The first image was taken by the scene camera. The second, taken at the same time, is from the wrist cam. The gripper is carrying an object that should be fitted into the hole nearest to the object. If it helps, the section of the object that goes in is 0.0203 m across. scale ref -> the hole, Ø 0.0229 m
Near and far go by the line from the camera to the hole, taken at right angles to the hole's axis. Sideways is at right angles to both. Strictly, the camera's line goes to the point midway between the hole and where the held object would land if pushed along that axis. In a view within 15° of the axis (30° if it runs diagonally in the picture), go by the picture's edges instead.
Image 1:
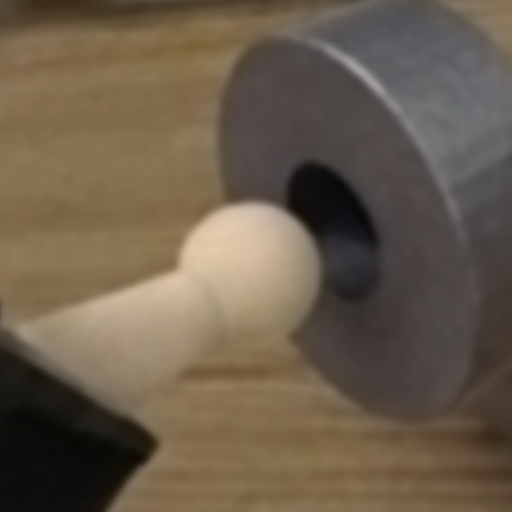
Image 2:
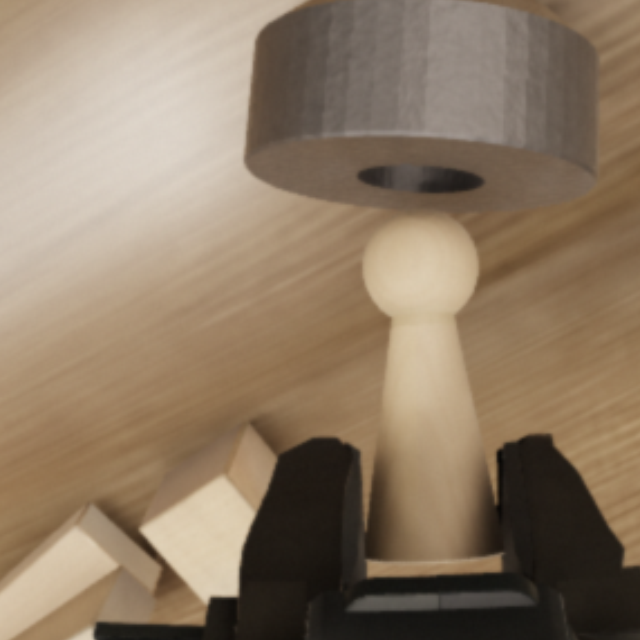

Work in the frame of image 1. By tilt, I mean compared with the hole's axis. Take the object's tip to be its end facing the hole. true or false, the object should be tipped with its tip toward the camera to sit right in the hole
true
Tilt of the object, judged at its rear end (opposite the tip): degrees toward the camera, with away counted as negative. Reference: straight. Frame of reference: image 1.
5°
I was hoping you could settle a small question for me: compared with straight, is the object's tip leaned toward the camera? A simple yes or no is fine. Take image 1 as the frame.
No
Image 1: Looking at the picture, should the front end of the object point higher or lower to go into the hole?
lower
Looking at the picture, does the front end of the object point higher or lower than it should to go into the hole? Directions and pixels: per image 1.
higher
